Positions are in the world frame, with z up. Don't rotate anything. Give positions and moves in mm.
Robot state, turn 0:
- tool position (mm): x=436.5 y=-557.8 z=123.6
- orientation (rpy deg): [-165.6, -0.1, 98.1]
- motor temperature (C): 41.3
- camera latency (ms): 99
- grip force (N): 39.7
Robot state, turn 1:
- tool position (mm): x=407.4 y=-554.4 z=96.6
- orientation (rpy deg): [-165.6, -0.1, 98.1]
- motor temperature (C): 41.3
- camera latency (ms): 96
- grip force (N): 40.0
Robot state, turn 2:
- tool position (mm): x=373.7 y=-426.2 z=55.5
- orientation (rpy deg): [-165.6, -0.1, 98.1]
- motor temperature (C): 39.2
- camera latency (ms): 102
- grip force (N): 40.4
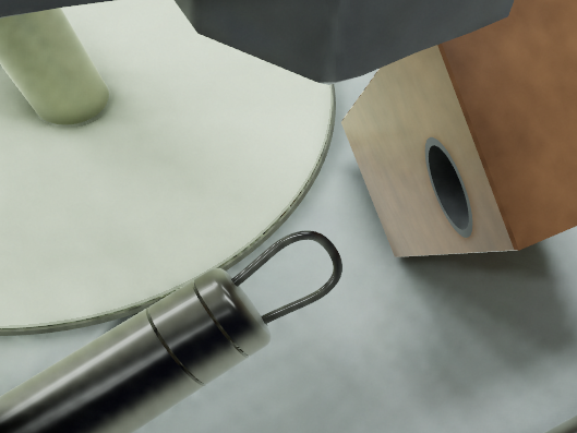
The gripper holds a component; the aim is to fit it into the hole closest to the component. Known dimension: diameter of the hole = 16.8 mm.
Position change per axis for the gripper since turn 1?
x=-33.7 y=128.2 z=-41.1
